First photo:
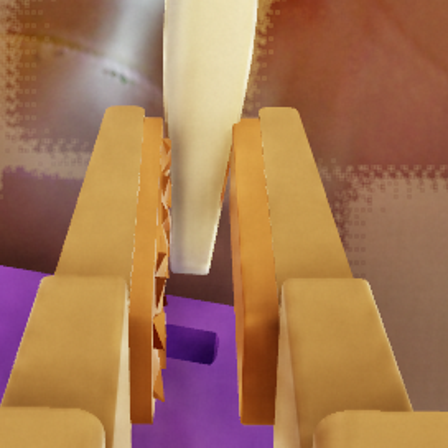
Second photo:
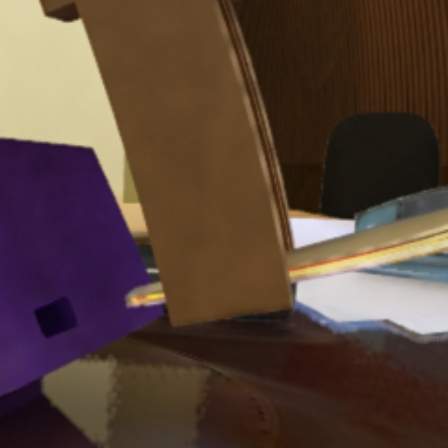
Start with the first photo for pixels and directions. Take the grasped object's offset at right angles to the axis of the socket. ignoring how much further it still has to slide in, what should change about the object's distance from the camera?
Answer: make it closer

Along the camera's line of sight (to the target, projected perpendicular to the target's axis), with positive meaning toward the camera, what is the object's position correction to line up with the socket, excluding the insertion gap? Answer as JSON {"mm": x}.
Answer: {"mm": 1.6}

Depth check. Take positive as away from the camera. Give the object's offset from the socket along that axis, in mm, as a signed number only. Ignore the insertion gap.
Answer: +1.6

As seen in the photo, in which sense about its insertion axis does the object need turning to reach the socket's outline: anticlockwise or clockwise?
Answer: clockwise

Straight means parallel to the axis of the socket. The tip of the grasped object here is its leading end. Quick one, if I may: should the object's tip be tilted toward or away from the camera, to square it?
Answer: Away
